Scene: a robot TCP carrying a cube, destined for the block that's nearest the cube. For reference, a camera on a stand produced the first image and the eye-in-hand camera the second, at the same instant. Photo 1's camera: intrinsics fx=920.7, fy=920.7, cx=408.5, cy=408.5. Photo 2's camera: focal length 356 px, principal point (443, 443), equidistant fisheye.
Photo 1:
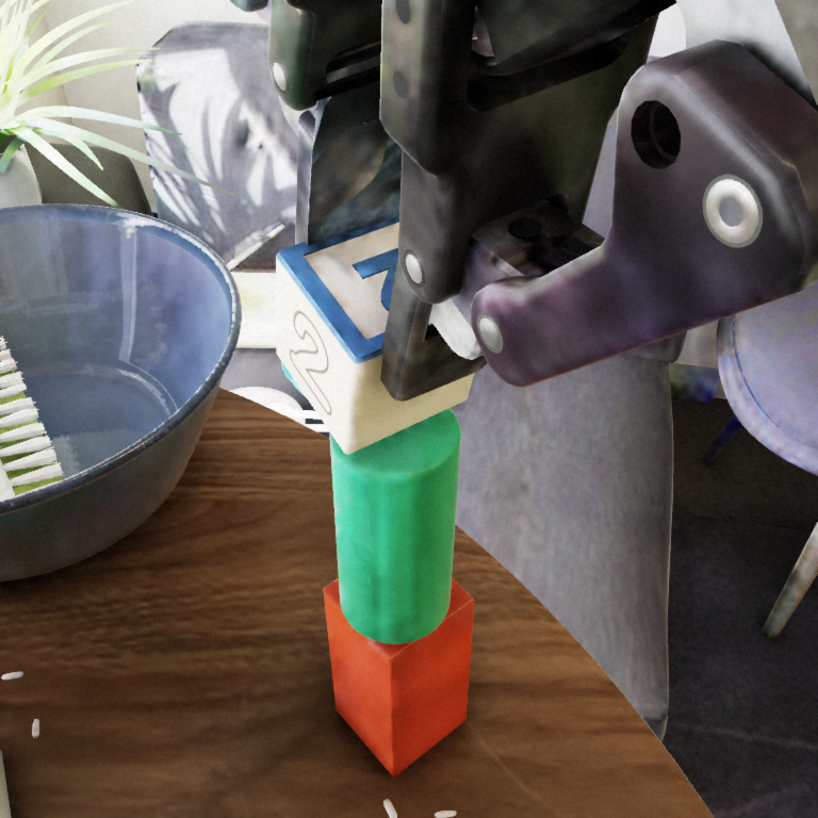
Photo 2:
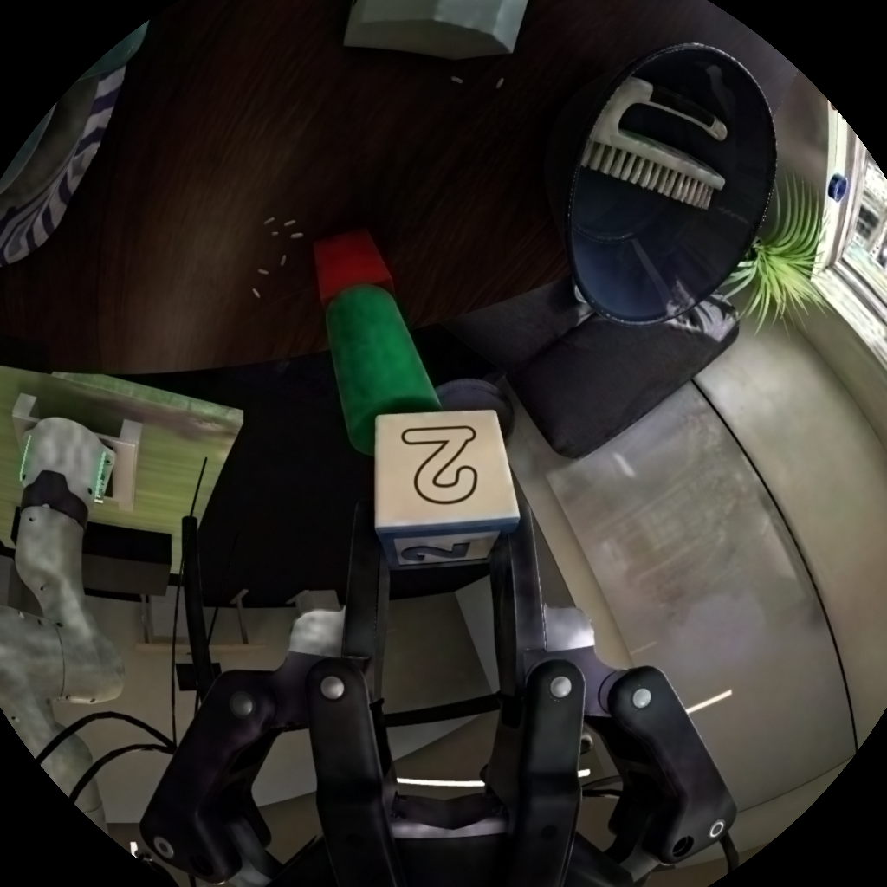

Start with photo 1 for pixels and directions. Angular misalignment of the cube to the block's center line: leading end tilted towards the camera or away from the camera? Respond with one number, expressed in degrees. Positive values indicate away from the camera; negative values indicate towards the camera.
12

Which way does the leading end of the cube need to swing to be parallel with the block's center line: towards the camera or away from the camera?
Towards

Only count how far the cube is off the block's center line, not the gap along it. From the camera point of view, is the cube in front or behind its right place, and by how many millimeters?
Behind, 6.9 mm

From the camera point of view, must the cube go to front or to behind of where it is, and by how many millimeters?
To front, 6.9 mm

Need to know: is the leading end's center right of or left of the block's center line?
Left

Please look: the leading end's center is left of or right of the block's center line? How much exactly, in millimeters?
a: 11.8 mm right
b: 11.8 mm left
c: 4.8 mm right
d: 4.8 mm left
d

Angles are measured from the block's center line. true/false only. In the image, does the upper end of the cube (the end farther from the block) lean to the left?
false
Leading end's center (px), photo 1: (371, 377)
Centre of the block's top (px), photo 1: (395, 428)
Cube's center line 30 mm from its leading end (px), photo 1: (383, 280)
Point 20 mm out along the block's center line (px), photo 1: (393, 355)
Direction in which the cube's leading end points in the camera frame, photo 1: [-0.11, 0.59, 0.80]
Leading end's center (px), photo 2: (434, 445)
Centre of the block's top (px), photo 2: (397, 429)
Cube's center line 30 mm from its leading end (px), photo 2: (445, 546)
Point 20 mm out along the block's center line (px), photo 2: (417, 488)
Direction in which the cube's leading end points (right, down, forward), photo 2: [-0.10, -0.82, 0.57]
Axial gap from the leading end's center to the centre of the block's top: 8.8 mm
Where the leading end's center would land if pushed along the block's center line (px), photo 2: (425, 421)
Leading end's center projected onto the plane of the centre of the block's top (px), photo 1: (372, 407)
